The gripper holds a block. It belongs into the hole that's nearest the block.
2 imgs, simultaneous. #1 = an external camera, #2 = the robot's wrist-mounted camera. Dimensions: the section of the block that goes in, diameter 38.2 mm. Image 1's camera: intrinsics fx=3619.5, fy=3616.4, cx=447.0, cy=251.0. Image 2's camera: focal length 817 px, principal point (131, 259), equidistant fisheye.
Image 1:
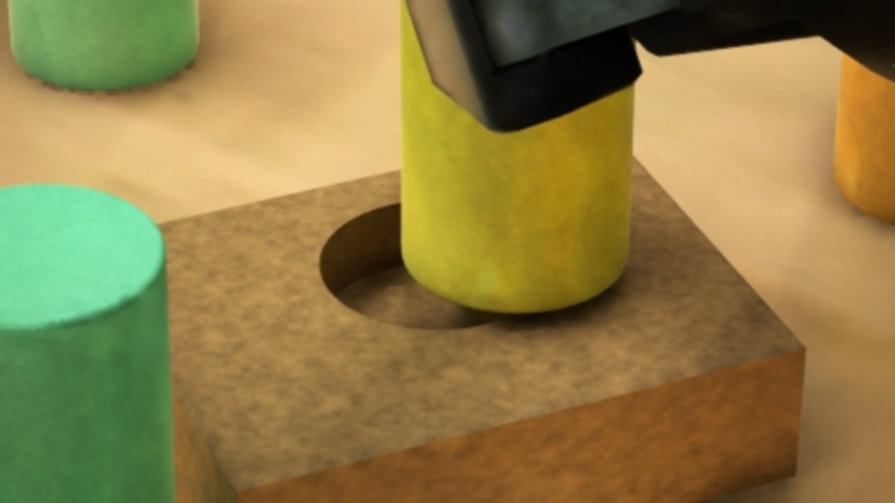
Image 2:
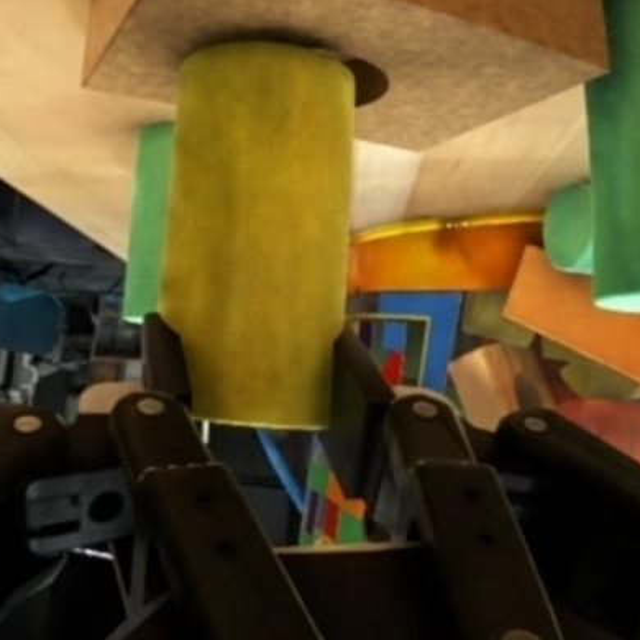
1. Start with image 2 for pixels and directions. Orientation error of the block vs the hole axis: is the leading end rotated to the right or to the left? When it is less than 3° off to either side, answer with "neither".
neither

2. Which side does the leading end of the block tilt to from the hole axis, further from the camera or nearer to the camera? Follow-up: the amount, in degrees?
Nearer, 1°

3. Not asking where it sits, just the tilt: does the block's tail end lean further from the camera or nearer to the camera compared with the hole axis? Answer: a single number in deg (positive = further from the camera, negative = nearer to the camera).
1

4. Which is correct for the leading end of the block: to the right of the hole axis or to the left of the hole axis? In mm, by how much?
Left, 8.1 mm

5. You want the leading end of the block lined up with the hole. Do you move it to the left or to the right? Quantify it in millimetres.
Right, 8.1 mm

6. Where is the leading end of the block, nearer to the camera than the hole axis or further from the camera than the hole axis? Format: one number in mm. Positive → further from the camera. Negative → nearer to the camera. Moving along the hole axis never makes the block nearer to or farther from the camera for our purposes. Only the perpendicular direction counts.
-10.3

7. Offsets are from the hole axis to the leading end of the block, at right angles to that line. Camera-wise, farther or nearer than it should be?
Nearer
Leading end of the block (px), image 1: (514, 254)
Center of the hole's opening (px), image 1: (436, 263)
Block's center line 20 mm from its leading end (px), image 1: (517, 152)
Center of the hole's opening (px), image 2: (303, 83)
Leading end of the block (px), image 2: (267, 74)
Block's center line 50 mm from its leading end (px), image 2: (251, 304)
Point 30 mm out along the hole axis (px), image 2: (299, 210)
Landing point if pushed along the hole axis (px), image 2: (267, 64)
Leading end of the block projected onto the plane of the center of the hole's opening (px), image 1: (514, 266)

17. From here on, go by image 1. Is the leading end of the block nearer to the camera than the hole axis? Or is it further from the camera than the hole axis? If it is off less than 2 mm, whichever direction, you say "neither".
neither

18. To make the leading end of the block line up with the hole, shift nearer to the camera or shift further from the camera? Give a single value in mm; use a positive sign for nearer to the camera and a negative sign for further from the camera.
-0.6
